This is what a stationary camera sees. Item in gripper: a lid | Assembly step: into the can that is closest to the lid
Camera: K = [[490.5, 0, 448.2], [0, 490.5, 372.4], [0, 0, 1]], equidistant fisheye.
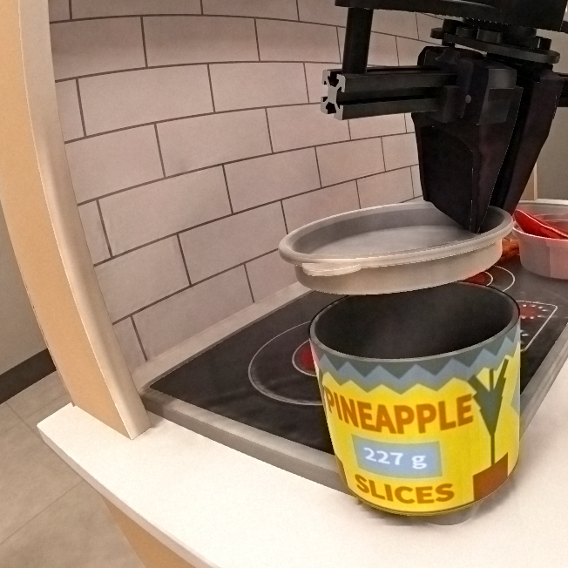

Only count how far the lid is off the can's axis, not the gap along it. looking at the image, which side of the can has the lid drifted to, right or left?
left
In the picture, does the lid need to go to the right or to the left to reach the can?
It needs to go to the right.
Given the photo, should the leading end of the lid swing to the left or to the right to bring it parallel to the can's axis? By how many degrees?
left, 0.9°
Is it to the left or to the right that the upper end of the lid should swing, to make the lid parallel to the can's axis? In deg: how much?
right, 0.9°
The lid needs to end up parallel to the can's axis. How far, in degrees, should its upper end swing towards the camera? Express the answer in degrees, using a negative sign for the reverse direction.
-1.1
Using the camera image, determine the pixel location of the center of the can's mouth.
(413, 312)
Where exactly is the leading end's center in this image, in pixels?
(398, 257)
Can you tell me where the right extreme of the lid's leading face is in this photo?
(499, 247)
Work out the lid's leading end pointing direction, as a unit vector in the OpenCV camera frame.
[0.08, 0.86, 0.50]
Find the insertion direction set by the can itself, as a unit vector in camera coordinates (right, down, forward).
[0.06, 0.87, 0.48]
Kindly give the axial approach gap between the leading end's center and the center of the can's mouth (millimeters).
18 mm
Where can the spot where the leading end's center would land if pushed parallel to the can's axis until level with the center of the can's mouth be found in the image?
(404, 315)
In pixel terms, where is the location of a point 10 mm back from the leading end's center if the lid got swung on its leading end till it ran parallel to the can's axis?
(394, 223)
